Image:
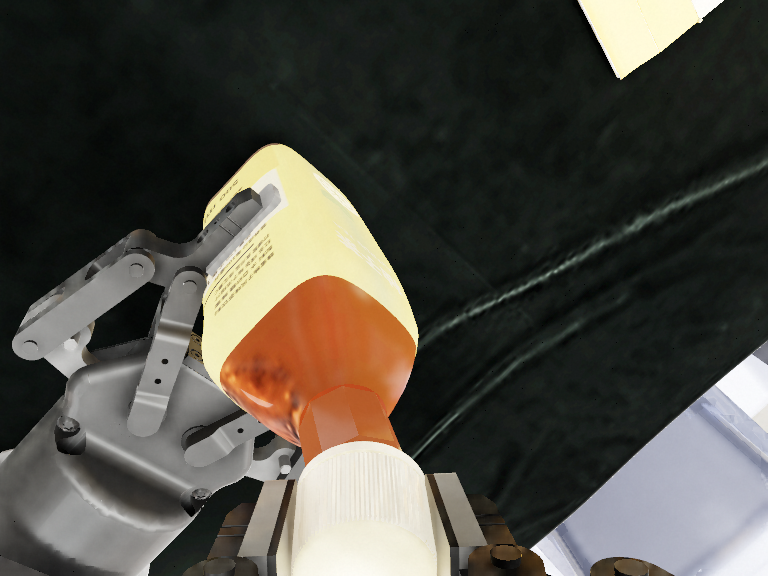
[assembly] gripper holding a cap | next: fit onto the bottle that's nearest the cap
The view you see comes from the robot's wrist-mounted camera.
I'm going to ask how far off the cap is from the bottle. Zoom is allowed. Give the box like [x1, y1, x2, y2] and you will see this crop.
[300, 366, 510, 576]
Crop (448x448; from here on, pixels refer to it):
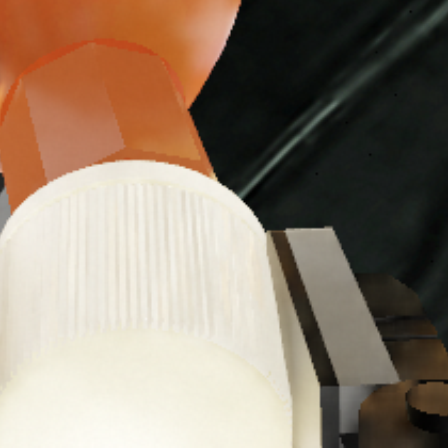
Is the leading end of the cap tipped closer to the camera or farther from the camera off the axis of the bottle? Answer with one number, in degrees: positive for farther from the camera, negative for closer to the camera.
5
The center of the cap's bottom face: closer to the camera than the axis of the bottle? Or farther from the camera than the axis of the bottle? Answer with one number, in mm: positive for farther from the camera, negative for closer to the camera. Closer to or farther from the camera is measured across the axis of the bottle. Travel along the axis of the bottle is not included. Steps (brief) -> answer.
Leading end at (134, 270), bottle at (128, 235)
Gap along the axis ≈ 6.2 mm
Pushed straight on, it lands at (122, 233)
Its miss has a component of 3.6 px closer to the camera
Scale that way ≈ 6.66 px/mm
Offset = 3.6 / 6.66 = 0.5 mm
Answer: -0.5
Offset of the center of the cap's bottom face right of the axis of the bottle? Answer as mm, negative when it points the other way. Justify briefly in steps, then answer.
Leading end at (134, 270), bottle at (128, 235)
Gap along the axis ≈ 6.2 mm
Pushed straight on, it lands at (122, 233)
Its miss has a component of 4.4 px left
Scale that way ≈ 8.85 px/mm
Offset = 4.4 / 8.85 = 0.5 mm
Answer: -0.5
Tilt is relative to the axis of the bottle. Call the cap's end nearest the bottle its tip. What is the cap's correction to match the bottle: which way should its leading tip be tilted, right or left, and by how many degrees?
Left, 11 degrees
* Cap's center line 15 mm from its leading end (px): (137, 372)
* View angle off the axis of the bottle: 43°
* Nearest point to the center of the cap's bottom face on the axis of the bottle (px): (140, 272)
